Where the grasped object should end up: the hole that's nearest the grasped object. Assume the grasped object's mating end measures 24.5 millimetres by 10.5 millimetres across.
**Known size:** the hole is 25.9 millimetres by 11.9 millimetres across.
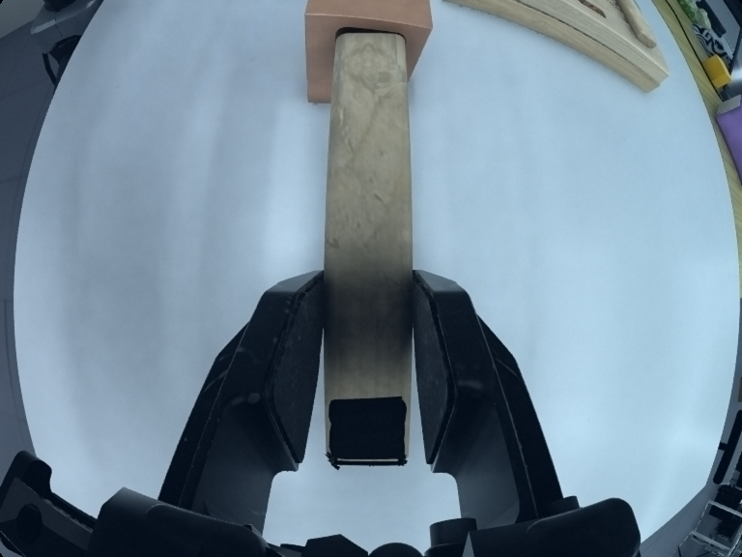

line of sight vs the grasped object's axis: 44 degrees
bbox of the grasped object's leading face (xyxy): [336, 31, 404, 51]
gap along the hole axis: 0.001 m
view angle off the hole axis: 44 degrees
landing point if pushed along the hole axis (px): (370, 39)
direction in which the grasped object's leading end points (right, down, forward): [0.01, -1.00, 0.05]

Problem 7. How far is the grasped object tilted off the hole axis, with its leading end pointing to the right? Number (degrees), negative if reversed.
-1
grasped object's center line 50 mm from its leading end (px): (369, 158)
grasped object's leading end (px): (370, 41)
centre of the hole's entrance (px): (370, 40)

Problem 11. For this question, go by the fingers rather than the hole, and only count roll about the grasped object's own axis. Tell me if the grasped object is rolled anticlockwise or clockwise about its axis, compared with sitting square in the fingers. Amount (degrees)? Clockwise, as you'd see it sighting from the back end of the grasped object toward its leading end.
clockwise, 2 degrees

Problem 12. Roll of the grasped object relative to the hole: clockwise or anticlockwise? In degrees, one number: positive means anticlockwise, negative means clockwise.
8
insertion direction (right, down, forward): [0.03, -1.00, 0.05]
